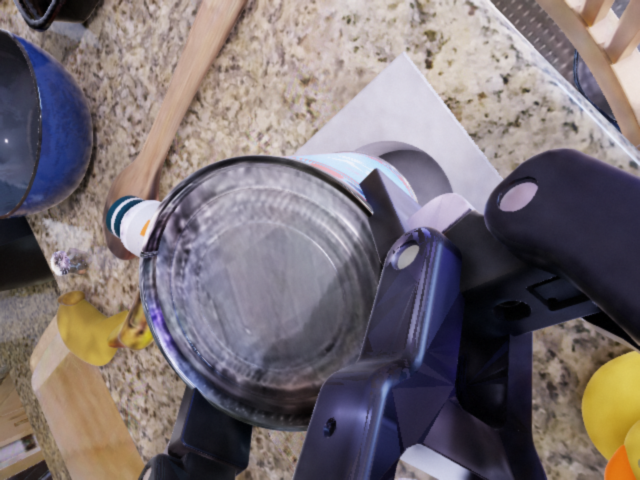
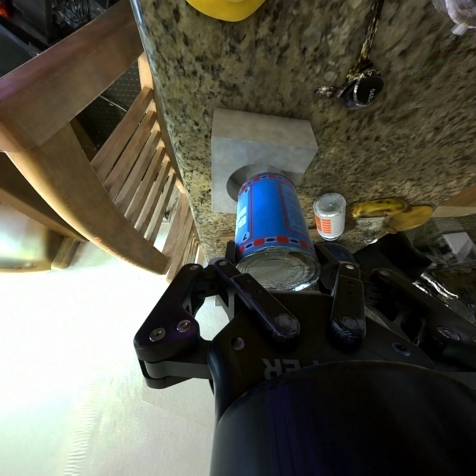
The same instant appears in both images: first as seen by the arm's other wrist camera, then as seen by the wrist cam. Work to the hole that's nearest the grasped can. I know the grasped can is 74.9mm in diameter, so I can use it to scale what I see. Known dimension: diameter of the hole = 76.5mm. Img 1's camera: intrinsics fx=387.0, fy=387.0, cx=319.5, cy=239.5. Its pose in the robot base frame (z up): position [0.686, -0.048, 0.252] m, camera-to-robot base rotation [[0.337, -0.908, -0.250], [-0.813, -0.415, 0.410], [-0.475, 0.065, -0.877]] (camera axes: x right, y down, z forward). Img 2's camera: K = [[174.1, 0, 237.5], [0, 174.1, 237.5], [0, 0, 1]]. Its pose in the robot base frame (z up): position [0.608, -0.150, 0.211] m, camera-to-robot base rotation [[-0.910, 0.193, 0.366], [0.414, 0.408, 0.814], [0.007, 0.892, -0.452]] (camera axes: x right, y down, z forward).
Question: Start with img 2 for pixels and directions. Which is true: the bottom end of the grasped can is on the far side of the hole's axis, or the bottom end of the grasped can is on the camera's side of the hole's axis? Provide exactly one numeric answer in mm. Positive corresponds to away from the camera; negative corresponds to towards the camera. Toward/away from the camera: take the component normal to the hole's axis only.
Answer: 7.0

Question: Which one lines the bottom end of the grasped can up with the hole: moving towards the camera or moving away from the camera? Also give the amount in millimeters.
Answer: 7.0 mm towards

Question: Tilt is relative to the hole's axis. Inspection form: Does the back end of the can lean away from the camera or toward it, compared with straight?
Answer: The back end leans 15.6° toward the camera.

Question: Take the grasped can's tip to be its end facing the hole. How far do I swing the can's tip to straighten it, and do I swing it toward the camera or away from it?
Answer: 15.6°, toward the camera

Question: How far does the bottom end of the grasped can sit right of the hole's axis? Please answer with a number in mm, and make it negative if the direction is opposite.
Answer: 12.7
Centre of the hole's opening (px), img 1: x=381, y=212
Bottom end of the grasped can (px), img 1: x=347, y=223
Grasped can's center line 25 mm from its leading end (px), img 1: x=337, y=233
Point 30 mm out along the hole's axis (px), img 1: x=360, y=212
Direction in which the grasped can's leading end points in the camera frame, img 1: [0.26, -0.23, 0.94]
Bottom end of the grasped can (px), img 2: x=266, y=199
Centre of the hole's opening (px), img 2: x=255, y=187
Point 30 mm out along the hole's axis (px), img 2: x=257, y=206
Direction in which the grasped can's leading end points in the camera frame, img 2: [0.05, -0.74, 0.67]
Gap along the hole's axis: 15.5 mm
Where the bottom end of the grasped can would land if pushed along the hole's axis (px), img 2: x=265, y=190
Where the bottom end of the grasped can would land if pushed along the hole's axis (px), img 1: x=359, y=222

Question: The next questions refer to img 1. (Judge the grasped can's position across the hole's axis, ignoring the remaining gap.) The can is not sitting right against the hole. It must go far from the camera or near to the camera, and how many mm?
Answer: Near to the camera, by 13.5 mm.

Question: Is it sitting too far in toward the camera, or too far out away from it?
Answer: Too far out away from it

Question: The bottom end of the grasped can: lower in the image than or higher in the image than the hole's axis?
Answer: Lower

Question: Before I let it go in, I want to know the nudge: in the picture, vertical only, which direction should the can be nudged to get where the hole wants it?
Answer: Up
